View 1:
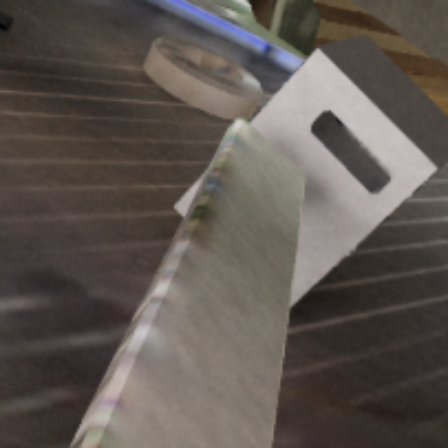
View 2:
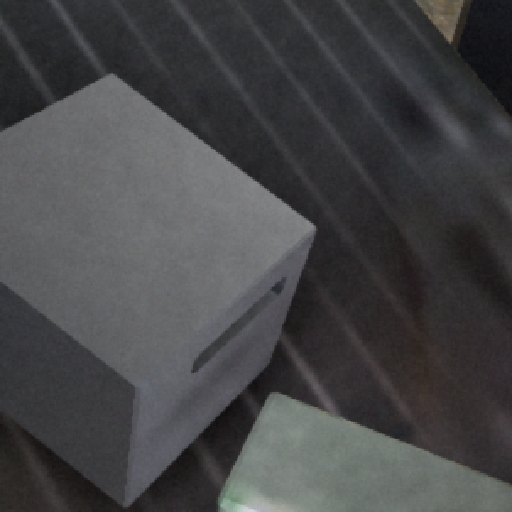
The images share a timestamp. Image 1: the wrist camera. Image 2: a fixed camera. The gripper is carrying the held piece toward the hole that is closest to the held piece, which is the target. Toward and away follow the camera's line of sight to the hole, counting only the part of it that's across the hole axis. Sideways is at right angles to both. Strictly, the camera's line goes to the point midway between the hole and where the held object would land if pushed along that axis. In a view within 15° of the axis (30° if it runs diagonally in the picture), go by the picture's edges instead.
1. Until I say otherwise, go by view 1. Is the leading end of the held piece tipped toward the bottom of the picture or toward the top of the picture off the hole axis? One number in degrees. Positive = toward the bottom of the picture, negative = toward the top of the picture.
-11
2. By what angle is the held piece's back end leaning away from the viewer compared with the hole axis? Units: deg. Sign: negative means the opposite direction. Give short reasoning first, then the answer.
Leading end at [267, 153]
50 mm back along its center line: [249, 219]
If it were straight, that would be at [181, 194]
The difference has a component of 44.7 px toward the viewer
At about 5.12 px/mm, that's 44.7 / 5.12 = 8.7 mm
Its back end leans asin(8.7 / 50) = 10° that way, so its leading end points away from the viewer
Answer: -10
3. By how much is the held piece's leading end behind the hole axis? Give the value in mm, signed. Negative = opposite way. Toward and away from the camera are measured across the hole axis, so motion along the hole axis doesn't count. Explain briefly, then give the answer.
View 1: leading end at [267, 153], hole at [350, 152]
View 2: leading end at [241, 446], hole at [241, 322]
Let g be the gap along the axis, d the offset away from view 1's camera, and s the offset downward in view 1
s ≈ -8.5 mm
In view 1 it looks 15.4 mm out along the axis: 0.28 g + 0.96 d + 0.06 s = 15.4
In view 2 it looks 13.1 mm out along the axis: 0.97 g + 0.17 d + 0.16 s = 13.1
Solving: g = 12.6 mm, d = 12.9 mm
Answer: 12.9
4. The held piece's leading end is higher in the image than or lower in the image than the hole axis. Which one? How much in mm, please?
8.5 mm higher
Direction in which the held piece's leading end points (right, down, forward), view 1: [0.18, -0.39, 0.90]
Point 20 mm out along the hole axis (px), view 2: [335, 395]
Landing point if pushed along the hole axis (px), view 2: [181, 399]
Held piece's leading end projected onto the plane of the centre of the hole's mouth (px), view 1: [284, 145]
